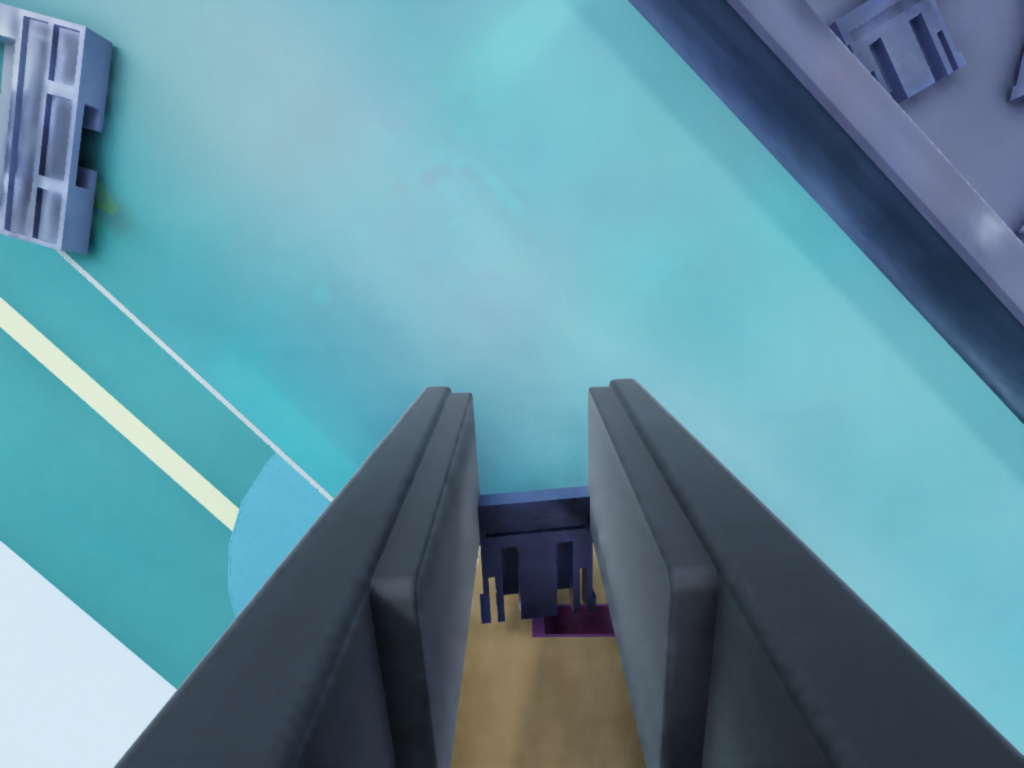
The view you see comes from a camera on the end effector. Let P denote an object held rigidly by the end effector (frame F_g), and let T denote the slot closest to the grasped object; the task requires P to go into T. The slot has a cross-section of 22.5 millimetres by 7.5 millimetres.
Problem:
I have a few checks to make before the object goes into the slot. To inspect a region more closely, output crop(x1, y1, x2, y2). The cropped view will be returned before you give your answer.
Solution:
crop(260, 258, 770, 768)
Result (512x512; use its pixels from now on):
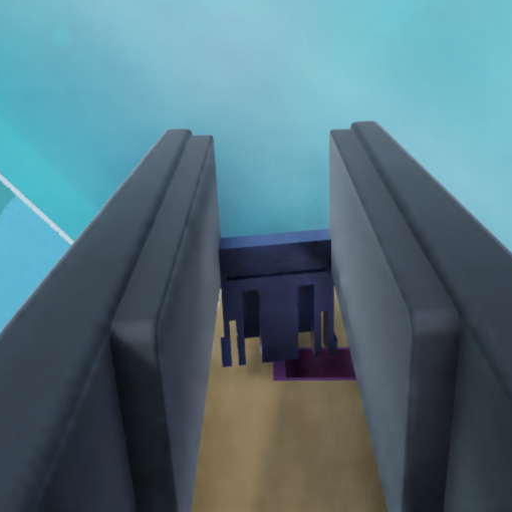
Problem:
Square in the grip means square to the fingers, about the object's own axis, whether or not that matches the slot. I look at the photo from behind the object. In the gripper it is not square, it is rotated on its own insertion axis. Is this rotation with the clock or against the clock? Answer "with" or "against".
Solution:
against
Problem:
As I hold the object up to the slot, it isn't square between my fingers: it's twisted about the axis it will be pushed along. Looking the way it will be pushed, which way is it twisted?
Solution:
Counterclockwise
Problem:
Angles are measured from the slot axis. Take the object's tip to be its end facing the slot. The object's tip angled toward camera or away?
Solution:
away
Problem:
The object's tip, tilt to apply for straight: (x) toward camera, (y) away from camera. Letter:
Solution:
x
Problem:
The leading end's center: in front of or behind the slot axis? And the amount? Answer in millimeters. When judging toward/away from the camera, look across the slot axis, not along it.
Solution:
4.4 mm in front
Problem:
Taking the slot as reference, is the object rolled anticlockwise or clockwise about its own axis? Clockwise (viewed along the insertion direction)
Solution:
anticlockwise
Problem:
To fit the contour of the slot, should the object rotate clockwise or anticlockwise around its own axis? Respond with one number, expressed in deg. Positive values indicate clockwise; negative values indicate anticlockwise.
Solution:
+7.7
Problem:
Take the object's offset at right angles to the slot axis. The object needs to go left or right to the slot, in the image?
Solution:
Right
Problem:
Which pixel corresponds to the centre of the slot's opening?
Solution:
(352,362)
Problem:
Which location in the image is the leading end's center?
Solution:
(278,353)
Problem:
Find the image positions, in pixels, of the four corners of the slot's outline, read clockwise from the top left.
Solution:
(284,349), (413,348), (426,377), (286,377)
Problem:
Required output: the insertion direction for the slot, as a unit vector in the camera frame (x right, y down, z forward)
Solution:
[0.03, 0.99, 0.15]
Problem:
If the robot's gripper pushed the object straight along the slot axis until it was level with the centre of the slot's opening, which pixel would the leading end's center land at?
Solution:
(279,376)
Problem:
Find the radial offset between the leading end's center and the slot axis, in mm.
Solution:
12.8
